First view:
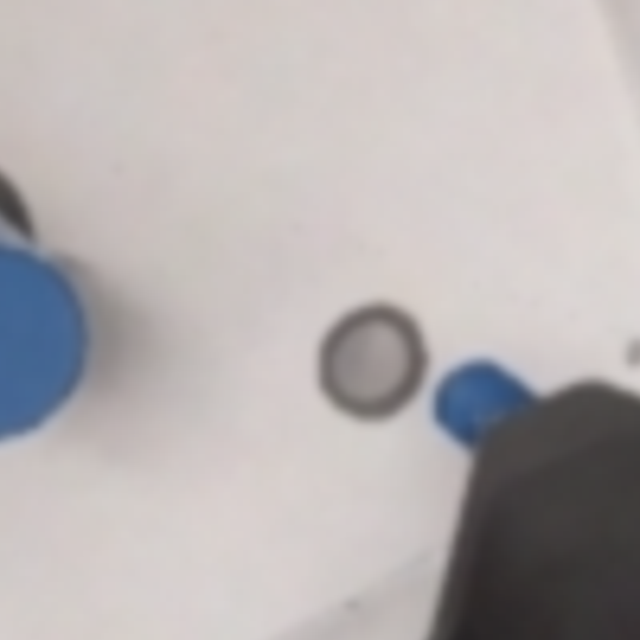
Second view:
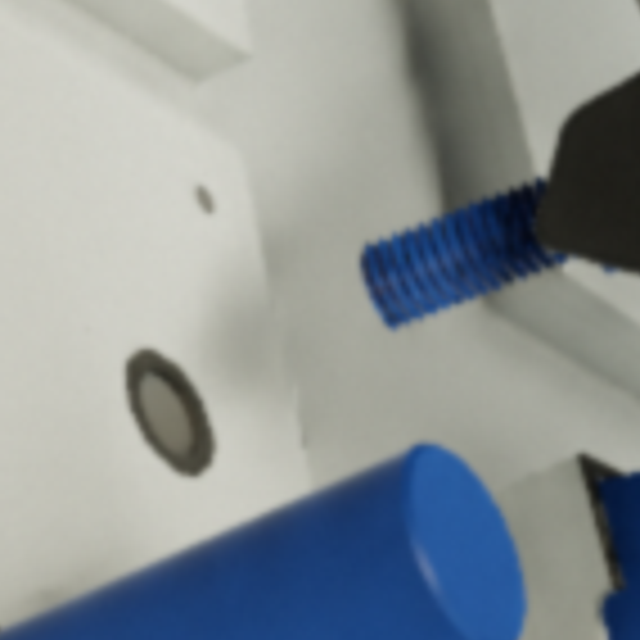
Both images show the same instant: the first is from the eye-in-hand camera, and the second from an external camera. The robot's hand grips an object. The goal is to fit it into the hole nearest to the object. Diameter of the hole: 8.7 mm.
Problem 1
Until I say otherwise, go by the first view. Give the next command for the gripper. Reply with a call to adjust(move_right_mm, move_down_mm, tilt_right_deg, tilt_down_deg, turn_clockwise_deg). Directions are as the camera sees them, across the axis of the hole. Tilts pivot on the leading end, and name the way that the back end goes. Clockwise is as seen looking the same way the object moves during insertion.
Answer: adjust(-2.0, 1.6, -4, -8, 0)
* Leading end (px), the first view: [471, 396]
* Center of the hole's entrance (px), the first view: [373, 362]
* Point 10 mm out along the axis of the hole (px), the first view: [404, 383]
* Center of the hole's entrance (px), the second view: [170, 412]
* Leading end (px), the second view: [378, 287]
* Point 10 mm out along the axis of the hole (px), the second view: [261, 371]
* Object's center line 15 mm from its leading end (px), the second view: [530, 228]
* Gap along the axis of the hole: 23.7 mm
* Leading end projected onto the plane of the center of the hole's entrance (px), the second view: [161, 387]
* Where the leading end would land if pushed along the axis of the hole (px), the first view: [389, 346]
